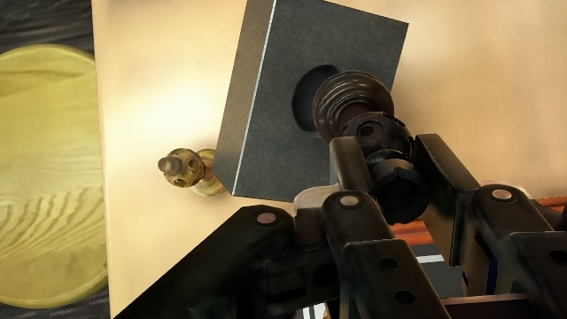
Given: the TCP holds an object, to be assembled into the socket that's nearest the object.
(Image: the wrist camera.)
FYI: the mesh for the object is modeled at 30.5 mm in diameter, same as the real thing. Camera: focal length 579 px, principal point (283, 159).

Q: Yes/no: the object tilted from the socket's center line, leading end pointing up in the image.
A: yes
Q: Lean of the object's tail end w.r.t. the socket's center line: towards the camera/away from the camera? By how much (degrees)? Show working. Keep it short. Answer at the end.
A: Leading end at (350, 107)
50 mm back along its center line: (376, 158)
If it were straight, that would be at (423, 137)
The difference has a component of 29.2 px towards the camera
At about 2.7 px/mm, that's 29.2 / 2.7 = 10.8 mm
Its tail end leans asin(10.8 / 50) = 12° that way, so its leading end points away from the camera
So: 12 degrees towards
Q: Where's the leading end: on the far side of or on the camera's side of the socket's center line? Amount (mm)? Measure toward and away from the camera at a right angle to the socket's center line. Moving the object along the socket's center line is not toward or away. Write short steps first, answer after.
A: Leading end at (350, 107), socket at (326, 102)
Gap along the axis ≈ 18.6 mm
Pushed straight in, it lands at (330, 98)
Its miss has a component of 1.9 px away from the camera
Scale that way ≈ 2.15 px/mm
Offset = 1.9 / 2.15 = 0.9 mm
So: 0.9 mm to the far side
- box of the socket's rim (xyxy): [291, 64, 360, 138]
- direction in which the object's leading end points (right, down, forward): [-0.06, -0.40, 0.92]
